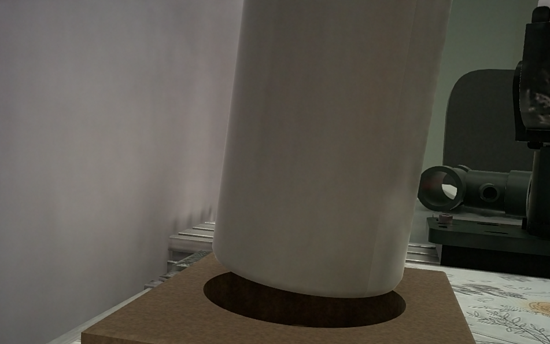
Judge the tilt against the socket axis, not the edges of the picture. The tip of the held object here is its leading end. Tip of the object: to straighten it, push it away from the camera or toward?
Toward

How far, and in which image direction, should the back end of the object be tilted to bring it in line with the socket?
5° to the left

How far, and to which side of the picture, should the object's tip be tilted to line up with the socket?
5° to the right
